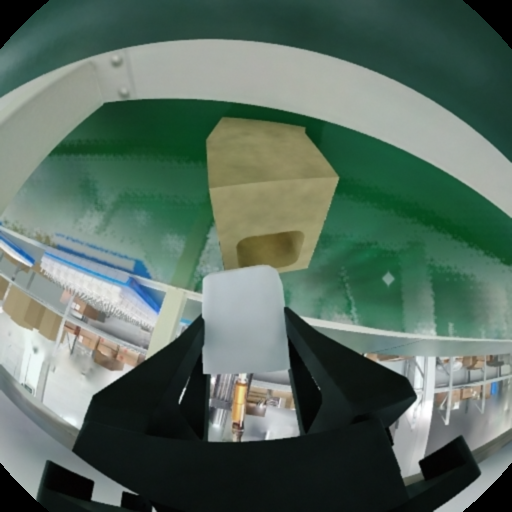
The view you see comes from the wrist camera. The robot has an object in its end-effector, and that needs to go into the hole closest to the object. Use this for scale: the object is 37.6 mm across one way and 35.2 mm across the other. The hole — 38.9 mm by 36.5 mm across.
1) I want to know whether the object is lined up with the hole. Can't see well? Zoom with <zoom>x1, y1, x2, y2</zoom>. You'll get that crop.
<zoom>130, 150, 380, 400</zoom>
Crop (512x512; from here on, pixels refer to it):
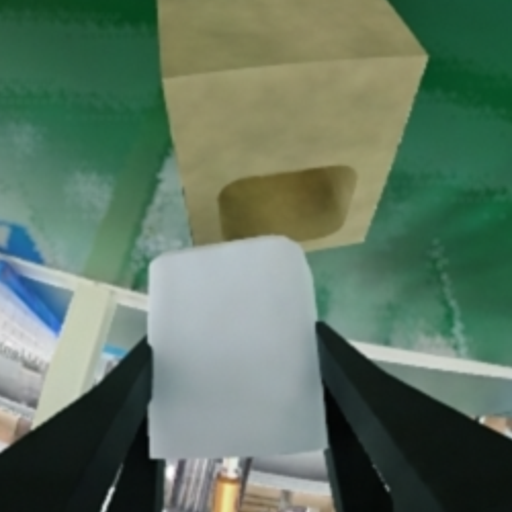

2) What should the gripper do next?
Tilt the object's back end 7.6 degrees right and 5.2 degrees to the near side, pivoting on its leading end. Twist it 14.8 degrees clockwise, as seen from its back end. Move the object 17.3 mm right and 5.1 mm to the far side. Then guide it straight in.

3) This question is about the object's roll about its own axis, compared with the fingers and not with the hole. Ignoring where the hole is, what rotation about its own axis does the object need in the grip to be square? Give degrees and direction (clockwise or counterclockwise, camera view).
14.7° clockwise

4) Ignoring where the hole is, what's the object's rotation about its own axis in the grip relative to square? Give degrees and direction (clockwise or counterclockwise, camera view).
14.7° counterclockwise
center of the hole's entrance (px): (287, 211)
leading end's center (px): (234, 267)
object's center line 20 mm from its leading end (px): (239, 342)
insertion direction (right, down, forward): [-0.19, -0.81, 0.55]
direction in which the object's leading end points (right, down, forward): [-0.07, -0.88, 0.47]

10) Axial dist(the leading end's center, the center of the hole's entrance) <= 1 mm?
no
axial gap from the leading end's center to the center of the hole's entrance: 16.4 mm
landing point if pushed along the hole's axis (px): (225, 215)
